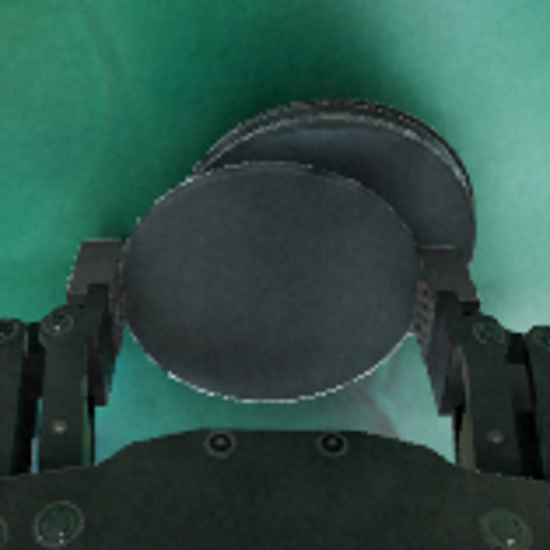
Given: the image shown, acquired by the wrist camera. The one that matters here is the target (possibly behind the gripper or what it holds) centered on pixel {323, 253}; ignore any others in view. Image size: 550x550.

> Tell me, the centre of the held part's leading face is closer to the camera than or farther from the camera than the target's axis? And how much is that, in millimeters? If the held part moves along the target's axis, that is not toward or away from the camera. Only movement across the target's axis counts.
Farther, 5.1 mm
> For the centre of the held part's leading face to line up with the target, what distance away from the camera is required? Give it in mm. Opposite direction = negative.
-5.1
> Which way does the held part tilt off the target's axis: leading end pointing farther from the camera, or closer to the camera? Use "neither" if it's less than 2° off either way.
neither
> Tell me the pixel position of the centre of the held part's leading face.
(268,288)
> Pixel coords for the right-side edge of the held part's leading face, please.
(421,279)
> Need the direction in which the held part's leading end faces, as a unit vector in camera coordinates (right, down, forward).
[0.03, -0.53, 0.85]
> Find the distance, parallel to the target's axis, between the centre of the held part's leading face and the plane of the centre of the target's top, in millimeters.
4.1 mm
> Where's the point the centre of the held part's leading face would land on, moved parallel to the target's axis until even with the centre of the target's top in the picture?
(268,275)
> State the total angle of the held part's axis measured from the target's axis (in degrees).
1°
